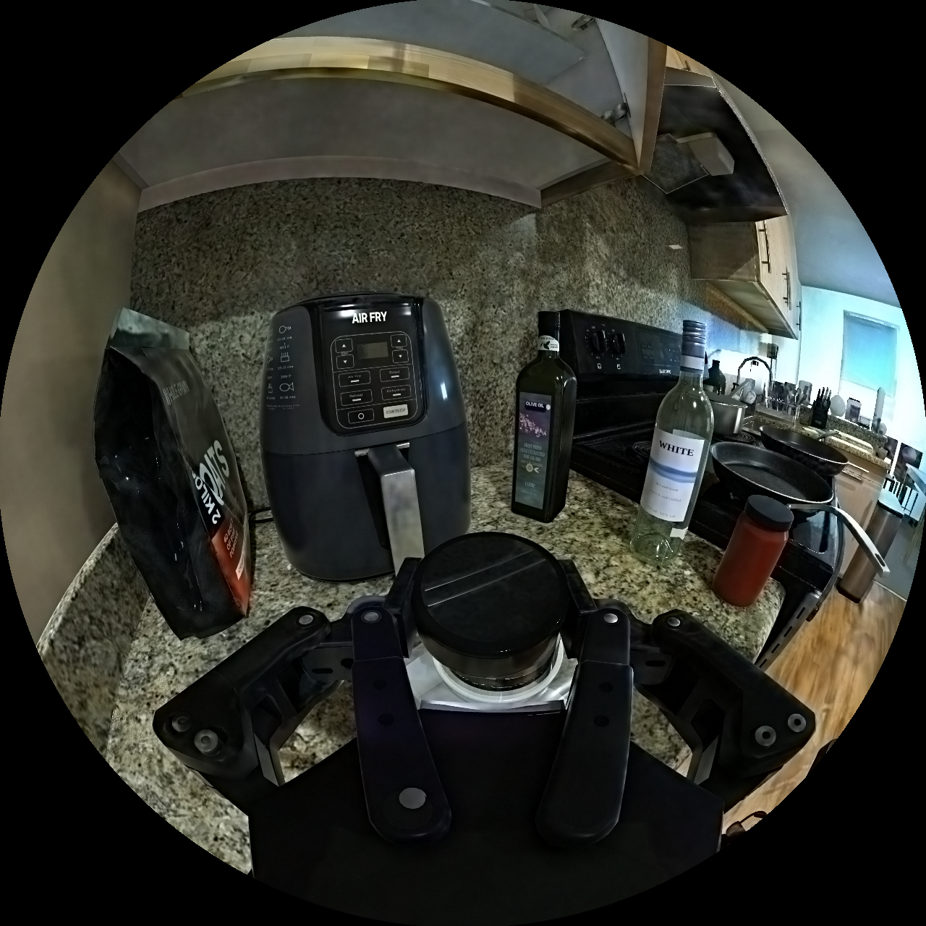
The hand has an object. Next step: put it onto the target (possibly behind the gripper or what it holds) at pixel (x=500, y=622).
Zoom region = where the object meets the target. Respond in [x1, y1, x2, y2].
[310, 440, 620, 750]
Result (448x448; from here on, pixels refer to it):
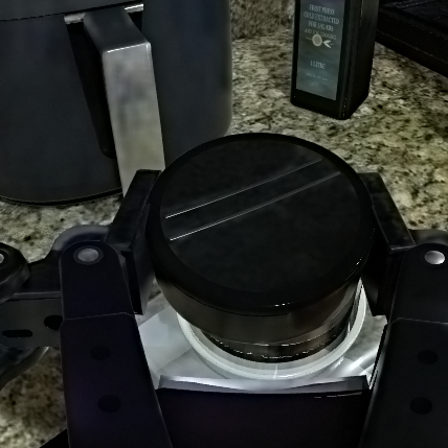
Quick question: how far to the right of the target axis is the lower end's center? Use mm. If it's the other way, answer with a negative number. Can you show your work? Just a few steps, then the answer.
Lower end at (257, 251), target at (274, 263)
Gap along the axis ≈ 5.4 mm
Pushed straight on, it lands at (257, 264)
Its miss has a component of 17.4 px to the left
Scale that way ≈ 3.72 px/mm
Offset = 17.4 / 3.72 = 4.7 mm
So: -4.7
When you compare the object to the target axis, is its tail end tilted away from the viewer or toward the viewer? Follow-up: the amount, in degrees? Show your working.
If it were straight, the object would be seen about 41° from end-on
It's seen about 34° from end-on
Its tail end leans 41 - 34 = 7° toward the viewer, so its lower end points away from the viewer
So: Toward, 7°
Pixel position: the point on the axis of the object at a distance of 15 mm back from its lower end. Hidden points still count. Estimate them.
(260, 217)
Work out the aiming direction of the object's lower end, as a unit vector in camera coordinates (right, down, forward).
[0.02, 0.87, 0.49]
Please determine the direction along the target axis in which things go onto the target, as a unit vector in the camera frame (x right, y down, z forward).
[0.02, 0.93, 0.37]
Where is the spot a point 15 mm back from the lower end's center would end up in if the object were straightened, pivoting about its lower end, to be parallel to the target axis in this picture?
(260, 211)
